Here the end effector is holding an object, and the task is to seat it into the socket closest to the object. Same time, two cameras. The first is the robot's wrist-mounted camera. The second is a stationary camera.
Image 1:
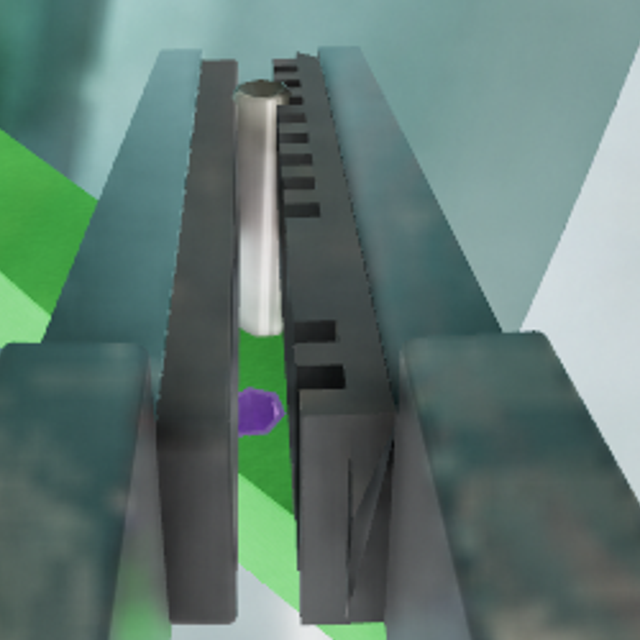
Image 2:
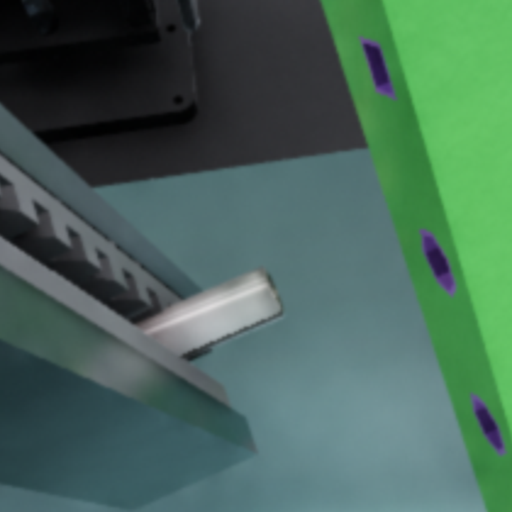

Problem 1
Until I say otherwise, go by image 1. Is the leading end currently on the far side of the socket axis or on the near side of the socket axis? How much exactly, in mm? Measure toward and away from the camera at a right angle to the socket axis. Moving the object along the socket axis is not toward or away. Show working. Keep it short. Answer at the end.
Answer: Image 1: leading end at (265, 324), socket at (250, 412)
Image 2: leading end at (274, 290), socket at (437, 262)
Let g be the gap along the axis, d the offset away from image 1's camera, and s the offset to the right in image 1
s ≈ 2.4 mm
In image 1 it looks 7.0 mm out along the axis: 0.67 g + 0.74 d - 0.01 s = 7.0
In image 2 it looks 12.4 mm out along the axis: 0.97 g + 0.23 d + 0.12 s = 12.4
Solving: g = 13.0 mm, d = -2.3 mm
Answer: Near side, 2.3 mm

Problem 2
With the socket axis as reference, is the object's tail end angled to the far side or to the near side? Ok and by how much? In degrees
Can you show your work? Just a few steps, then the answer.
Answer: Leading end at (265, 324)
20 mm back along its center line: (261, 100)
If it were straight, that would be at (235, 124)
The difference has a component of 23.5 px to the far side
At about 7.43 px/mm, that's 23.5 / 7.43 = 3.2 mm
Its tail end leans asin(3.2 / 20) = 9° that way, so its leading end points to the near side
Answer: Far side, 9°

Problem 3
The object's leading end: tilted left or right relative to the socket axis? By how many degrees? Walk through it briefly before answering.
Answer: Leading end at (265, 324)
20 mm back along its center line: (261, 100)
If it were straight, that would be at (235, 124)
The difference has a component of 30.9 px right
At about 13.64 px/mm, that's 30.9 / 13.64 = 2.3 mm
Its tail end leans asin(2.3 / 20) = 7° that way, so its leading end points left
Answer: Left, 7°

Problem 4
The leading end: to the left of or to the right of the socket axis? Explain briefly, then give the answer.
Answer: Leading end at (265, 324), socket at (250, 412)
Gap along the axis ≈ 13.2 mm
Pushed straight in, it lands at (280, 427)
Its miss has a component of 26.9 px right
Scale that way ≈ 11.15 px/mm
Offset = 26.9 / 11.15 = 2.4 mm
Answer: Right

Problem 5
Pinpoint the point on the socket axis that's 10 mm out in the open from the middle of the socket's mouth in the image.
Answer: (237, 335)

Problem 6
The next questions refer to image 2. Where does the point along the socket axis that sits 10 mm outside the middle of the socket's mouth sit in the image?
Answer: (326, 313)

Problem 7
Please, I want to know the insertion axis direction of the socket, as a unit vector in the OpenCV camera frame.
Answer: [0.90, -0.41, 0.14]

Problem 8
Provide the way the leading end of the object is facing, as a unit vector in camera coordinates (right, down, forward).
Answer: [0.92, -0.39, -0.06]

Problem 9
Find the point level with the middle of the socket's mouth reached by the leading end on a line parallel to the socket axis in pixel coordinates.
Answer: (423, 223)

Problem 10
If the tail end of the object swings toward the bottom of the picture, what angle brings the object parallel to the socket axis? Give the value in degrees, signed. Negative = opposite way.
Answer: +1

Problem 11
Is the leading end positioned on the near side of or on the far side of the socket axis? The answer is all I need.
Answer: Near side

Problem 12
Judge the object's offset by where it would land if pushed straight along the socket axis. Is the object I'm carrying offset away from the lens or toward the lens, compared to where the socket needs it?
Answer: It's offset toward the lens.
